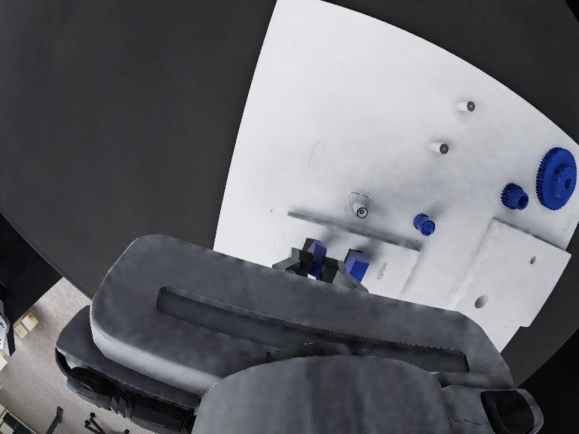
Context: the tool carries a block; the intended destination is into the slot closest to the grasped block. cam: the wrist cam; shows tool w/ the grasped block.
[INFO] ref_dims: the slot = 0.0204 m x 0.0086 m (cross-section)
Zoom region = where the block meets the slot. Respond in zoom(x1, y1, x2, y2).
zoom(270, 190, 370, 290)
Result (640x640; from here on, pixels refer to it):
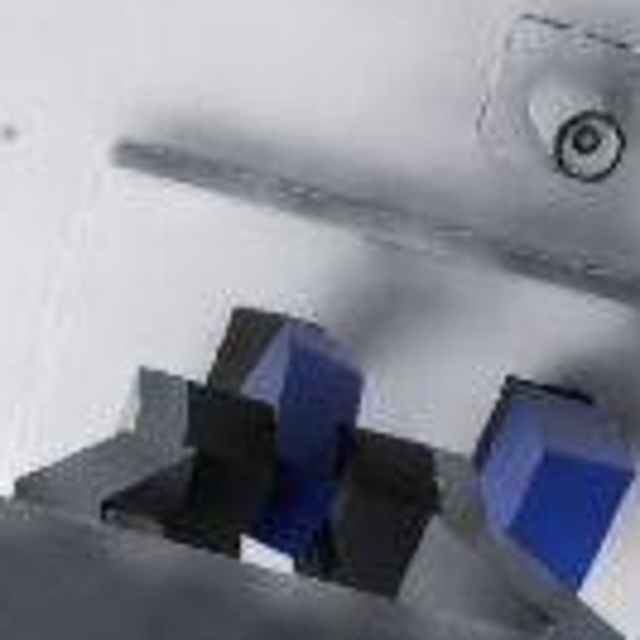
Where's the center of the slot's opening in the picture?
[252, 400]
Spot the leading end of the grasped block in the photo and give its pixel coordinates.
[272, 389]
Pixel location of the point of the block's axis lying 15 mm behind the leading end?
[277, 451]
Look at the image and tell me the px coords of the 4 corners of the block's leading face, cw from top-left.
[290, 314], [338, 340], [255, 461], [208, 437]
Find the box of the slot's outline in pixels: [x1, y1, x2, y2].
[194, 319, 311, 478]
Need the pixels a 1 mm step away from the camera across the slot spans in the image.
7.2
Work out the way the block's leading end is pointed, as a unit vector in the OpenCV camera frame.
[0.03, -0.35, 0.94]
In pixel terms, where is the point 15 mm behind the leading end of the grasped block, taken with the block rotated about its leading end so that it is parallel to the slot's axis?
[279, 452]
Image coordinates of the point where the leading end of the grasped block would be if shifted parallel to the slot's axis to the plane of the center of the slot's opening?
[269, 364]
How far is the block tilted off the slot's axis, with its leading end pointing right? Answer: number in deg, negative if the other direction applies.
1
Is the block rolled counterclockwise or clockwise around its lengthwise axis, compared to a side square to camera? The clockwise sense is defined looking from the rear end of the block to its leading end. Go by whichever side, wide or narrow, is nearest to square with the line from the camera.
clockwise
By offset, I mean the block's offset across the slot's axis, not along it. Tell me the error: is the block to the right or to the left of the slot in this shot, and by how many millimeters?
To the right, 2.6 millimeters
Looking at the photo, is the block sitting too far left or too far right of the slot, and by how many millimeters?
Too far right, 2.6 mm
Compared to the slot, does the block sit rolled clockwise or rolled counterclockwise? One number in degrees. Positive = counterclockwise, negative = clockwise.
-14
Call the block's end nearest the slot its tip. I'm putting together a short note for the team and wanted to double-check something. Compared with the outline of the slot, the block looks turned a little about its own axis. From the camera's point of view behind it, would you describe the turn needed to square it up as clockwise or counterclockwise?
Counterclockwise
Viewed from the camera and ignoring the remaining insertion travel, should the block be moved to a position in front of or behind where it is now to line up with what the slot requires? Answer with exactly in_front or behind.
behind
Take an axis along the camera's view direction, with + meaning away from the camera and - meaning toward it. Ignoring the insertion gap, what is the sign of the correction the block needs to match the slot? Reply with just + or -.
+
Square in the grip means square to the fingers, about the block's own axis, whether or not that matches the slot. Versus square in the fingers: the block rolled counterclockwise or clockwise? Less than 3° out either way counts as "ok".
clockwise
